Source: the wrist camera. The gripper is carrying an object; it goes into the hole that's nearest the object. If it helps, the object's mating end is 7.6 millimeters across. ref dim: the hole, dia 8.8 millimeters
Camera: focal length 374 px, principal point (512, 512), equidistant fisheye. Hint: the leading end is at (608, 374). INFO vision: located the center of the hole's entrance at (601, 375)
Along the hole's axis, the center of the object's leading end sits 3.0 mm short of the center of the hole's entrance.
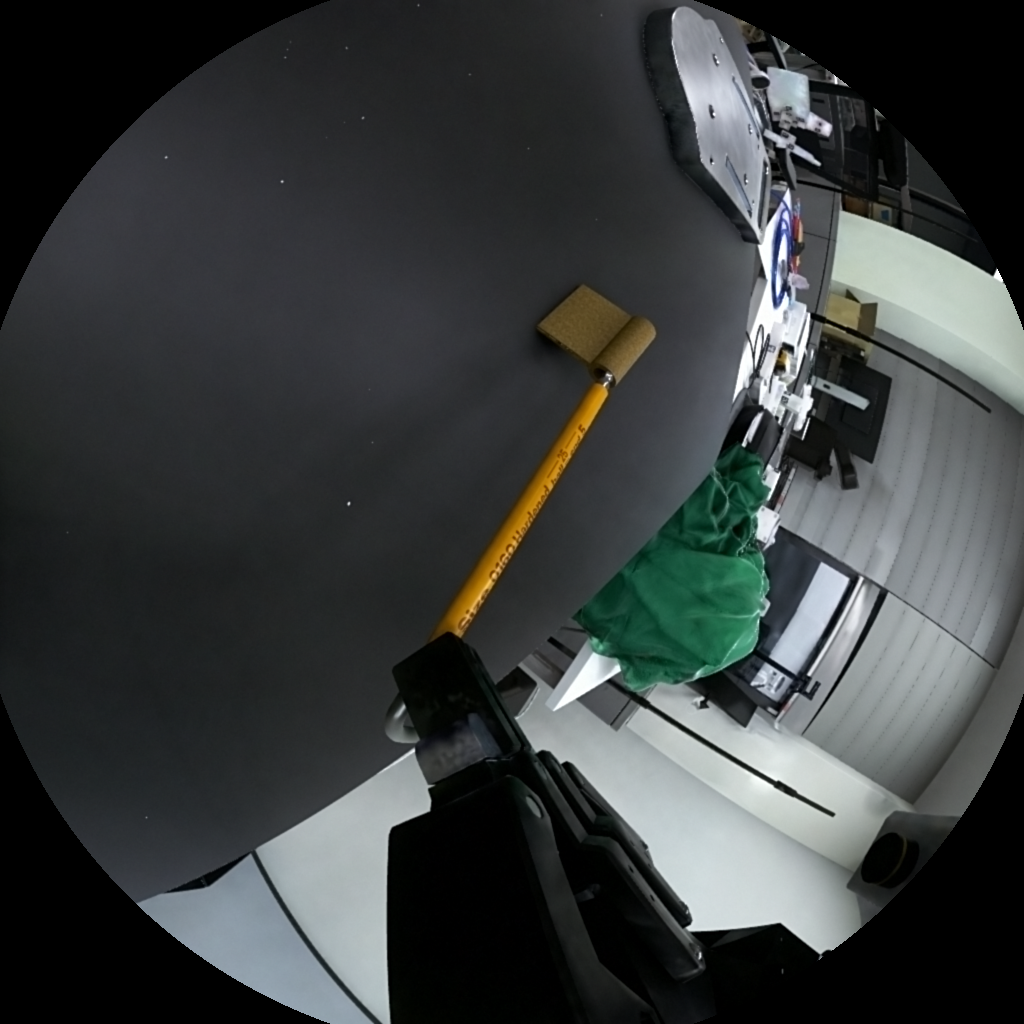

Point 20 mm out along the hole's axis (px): (576, 405)
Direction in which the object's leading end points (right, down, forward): [0.50, -0.79, 0.36]
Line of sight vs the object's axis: 43°
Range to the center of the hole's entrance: 17.3 cm
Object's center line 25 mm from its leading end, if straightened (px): (576, 413)
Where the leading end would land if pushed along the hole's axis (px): (612, 370)
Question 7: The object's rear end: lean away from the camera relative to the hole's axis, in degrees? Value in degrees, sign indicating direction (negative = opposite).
-13
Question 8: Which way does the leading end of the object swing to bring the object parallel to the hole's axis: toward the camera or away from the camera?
Toward
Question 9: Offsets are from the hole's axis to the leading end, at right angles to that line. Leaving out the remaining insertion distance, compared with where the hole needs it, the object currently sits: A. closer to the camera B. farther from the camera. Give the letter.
A
